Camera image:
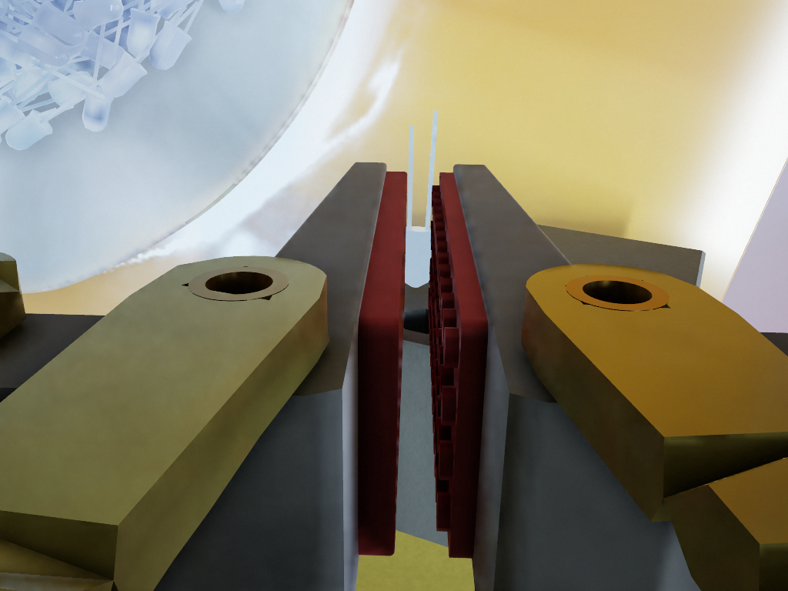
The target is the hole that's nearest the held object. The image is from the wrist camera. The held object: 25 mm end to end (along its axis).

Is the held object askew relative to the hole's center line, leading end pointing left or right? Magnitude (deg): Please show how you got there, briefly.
Leading end at (415, 286)
20 mm back along its center line: (422, 148)
If it were straight, that would be at (421, 151)
The difference has a component of 0.8 px right
At about 7.22 px/mm, that's 0.8 / 7.22 = 0.1 mm
Its tail end leans asin(0.1 / 20) = 0° that way
Answer: 0°
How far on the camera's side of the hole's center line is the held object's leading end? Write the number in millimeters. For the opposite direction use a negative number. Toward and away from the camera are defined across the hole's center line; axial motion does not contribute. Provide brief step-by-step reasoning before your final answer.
Leading end at (415, 286), hole at (426, 320)
Gap along the axis ≈ 8.4 mm
Pushed straight in, it lands at (412, 338)
Its miss has a component of 17.9 px towards the camera
Scale that way ≈ 2.8 px/mm
Offset = 17.9 / 2.8 = 6.4 mm
Answer: 6.4
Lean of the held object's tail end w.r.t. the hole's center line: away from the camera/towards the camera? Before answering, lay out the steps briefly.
If it were straight, the held object would be seen about 67° from end-on
It's seen about 78° from end-on
Its tail end leans 78 - 67 = 11° away from the camera, so its leading end points towards the camera
Answer: Away
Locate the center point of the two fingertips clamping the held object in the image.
(418, 246)
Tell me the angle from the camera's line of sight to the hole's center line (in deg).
65°
